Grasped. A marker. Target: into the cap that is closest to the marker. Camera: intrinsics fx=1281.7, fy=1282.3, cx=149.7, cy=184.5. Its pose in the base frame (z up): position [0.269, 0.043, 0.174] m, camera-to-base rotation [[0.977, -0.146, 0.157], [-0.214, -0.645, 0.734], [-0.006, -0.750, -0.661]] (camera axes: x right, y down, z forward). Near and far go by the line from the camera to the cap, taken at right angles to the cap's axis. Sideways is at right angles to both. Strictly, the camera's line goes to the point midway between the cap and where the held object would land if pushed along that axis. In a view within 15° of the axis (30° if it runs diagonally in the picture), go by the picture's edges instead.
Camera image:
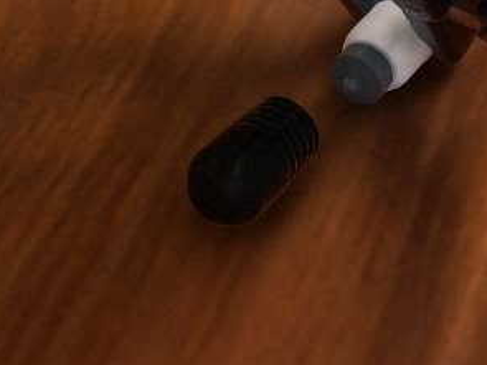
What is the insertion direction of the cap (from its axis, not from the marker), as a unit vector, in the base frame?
[-0.76, -0.65, 0.00]

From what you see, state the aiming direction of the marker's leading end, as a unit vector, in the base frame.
[-0.76, -0.64, -0.09]

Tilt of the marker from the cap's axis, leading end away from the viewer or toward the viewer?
Away

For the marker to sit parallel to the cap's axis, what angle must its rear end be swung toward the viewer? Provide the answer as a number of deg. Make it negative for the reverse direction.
-5

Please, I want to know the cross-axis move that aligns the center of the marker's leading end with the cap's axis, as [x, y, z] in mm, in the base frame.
[-1.6, 1.8, 0.9]

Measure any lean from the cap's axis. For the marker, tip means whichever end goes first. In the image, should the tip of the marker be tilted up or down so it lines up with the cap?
up

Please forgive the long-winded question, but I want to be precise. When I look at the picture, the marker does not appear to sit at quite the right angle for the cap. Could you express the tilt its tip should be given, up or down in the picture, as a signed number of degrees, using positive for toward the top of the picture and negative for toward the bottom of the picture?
+3°
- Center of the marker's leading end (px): (346, 89)
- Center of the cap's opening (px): (287, 129)
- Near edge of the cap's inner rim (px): (304, 112)
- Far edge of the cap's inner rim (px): (270, 144)
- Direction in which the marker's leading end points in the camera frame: [-0.61, 0.60, -0.53]
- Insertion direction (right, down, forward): [-0.60, 0.53, -0.60]
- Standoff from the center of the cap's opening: 20.0 mm
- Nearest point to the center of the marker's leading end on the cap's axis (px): (337, 82)
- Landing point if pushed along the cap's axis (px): (296, 136)
